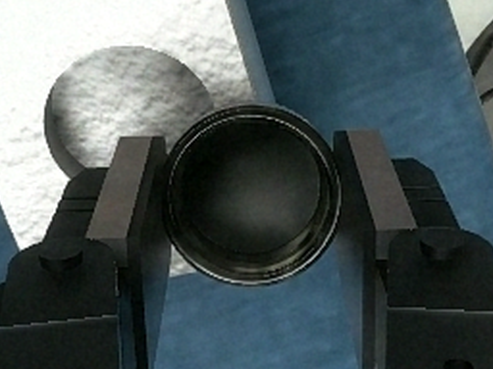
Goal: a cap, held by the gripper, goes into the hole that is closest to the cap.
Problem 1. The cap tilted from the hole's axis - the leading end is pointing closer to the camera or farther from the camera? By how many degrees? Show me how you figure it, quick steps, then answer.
If it were straight, the cap would be seen about 27° from end-on
It's seen about 11° from end-on
Its back end leans 27 - 11 = 16° closer to the camera, so its leading end points farther from the camera
Final answer: 16° farther

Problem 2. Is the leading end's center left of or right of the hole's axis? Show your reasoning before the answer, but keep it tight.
Leading end at [251, 182], hole at [130, 127]
Gap along the axis ≈ 5.7 mm
Pushed straight in, it lands at [251, 166]
Its miss has a component of 124.7 px right
Scale that way ≈ 6.12 px/mm
Offset = 124.7 / 6.12 = 20.4 mm
Final answer: right

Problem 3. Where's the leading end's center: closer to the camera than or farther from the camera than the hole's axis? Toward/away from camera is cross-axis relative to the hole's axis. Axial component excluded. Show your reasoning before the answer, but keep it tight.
Leading end at [251, 182], hole at [130, 127]
Gap along the axis ≈ 5.7 mm
Pushed straight in, it lands at [251, 166]
Its miss has a component of 23.1 px farther from the camera
Scale that way ≈ 5.51 px/mm
Offset = 23.1 / 5.51 = 4.2 mm
Final answer: farther

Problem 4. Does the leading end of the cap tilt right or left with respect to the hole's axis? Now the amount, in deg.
2° right
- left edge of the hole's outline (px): [43, 116]
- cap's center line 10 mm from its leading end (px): [251, 195]
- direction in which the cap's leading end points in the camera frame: [0.00, -0.09, 1.00]
